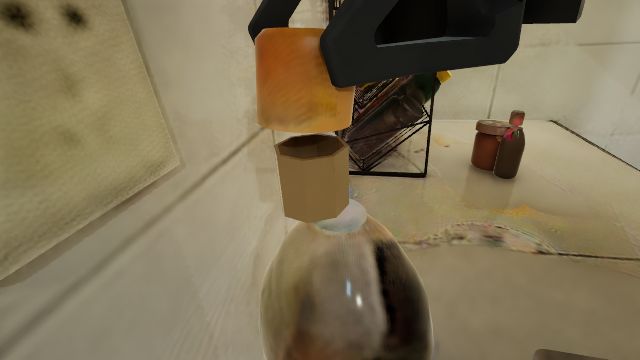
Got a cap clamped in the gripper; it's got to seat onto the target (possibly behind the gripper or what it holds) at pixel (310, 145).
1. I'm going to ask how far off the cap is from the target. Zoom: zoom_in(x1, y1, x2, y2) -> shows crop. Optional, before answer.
zoom_in(210, 10, 420, 220)
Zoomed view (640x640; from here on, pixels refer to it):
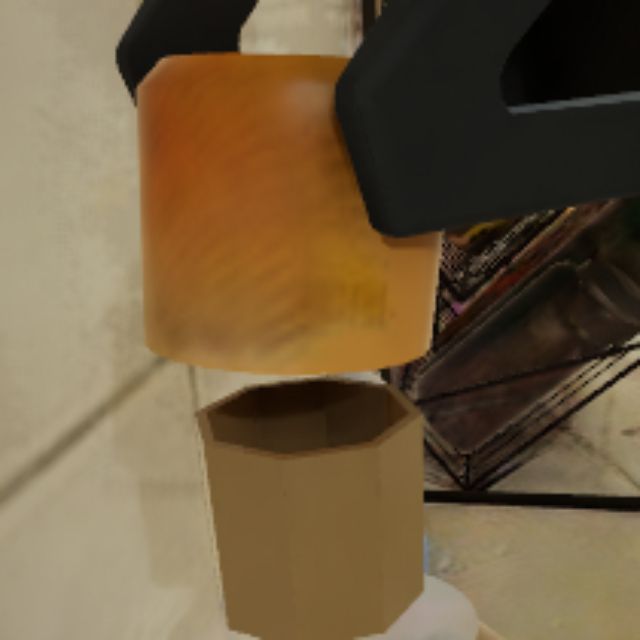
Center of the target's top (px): (306, 413)
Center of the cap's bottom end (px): (288, 338)
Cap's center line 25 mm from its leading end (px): (289, 103)
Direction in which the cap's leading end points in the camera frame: [-0.03, 0.92, 0.40]
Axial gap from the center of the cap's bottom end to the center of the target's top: 10 mm
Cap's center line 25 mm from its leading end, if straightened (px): (269, 104)
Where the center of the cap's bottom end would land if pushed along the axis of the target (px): (294, 417)
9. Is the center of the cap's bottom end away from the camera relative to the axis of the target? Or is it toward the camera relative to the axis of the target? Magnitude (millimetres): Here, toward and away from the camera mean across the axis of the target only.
Toward, 1 mm
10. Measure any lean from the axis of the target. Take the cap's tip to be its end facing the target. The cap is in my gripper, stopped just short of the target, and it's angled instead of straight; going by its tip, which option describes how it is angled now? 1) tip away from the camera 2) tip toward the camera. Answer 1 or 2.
2
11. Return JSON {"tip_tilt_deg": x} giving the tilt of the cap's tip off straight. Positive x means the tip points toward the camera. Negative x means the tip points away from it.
{"tip_tilt_deg": 4}
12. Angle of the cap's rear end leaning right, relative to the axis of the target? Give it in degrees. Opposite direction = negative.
5
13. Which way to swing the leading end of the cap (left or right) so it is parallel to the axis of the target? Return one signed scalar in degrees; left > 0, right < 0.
-5
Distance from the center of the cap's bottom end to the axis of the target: 2 mm
